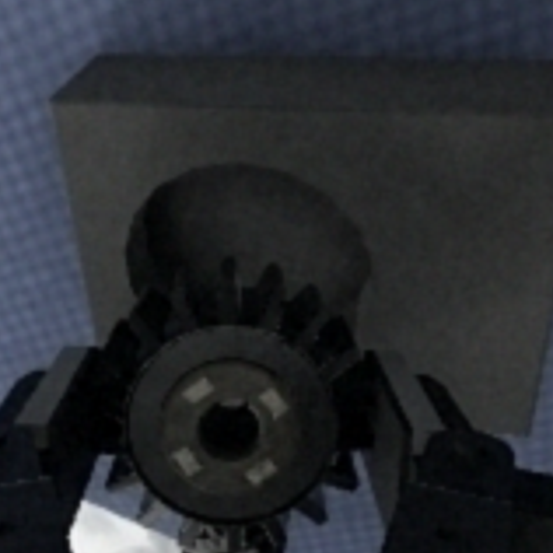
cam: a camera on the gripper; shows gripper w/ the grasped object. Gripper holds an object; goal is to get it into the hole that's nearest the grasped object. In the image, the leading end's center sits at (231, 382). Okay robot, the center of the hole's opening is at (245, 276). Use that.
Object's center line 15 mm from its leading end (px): (230, 413)
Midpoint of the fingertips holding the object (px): (231, 401)
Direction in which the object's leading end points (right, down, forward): [0.00, -0.19, 0.98]
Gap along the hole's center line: 18 mm
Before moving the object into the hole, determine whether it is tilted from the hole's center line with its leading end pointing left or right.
Left
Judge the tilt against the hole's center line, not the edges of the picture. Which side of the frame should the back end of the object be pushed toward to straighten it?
Left
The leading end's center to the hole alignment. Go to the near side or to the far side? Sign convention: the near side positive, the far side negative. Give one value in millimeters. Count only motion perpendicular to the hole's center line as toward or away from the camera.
13
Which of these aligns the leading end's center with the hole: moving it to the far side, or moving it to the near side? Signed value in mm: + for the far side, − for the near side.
-13
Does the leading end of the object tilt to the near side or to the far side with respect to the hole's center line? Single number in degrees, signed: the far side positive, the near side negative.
23
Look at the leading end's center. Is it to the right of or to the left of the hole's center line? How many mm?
Right, 4 mm
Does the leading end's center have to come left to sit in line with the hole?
Yes
